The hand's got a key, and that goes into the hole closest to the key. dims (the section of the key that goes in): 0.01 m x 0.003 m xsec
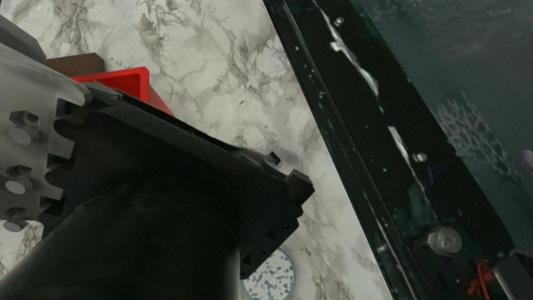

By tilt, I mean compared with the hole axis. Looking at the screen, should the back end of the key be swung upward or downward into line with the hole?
upward

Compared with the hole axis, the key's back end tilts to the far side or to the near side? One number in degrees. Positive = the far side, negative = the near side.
-2

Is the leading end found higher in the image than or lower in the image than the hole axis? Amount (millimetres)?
Lower, 1 mm

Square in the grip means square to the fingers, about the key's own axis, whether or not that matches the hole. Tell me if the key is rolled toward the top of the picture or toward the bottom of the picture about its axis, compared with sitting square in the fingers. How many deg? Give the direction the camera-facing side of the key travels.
Can't tell exactly from this view: somewhere between 25° up and 5° down. I'd look again from closer, or from another side.

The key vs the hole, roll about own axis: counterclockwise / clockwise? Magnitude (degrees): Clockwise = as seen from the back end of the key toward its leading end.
Hard to tell from this view: somewhere between 11° clockwise and 19° counterclockwise. A closer look or another angle would help.

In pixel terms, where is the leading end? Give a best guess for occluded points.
x=273, y=158

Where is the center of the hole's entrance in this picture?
x=274, y=158

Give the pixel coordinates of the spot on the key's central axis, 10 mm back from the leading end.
x=268, y=158

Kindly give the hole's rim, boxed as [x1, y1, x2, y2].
[268, 151, 280, 165]

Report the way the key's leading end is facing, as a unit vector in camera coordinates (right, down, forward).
[0.59, 0.03, 0.81]

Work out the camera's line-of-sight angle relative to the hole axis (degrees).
31°

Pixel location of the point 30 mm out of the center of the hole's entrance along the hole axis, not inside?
x=259, y=154

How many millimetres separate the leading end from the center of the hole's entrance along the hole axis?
2 mm

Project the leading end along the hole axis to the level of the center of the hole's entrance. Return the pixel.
x=274, y=158

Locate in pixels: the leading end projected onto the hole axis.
x=273, y=158
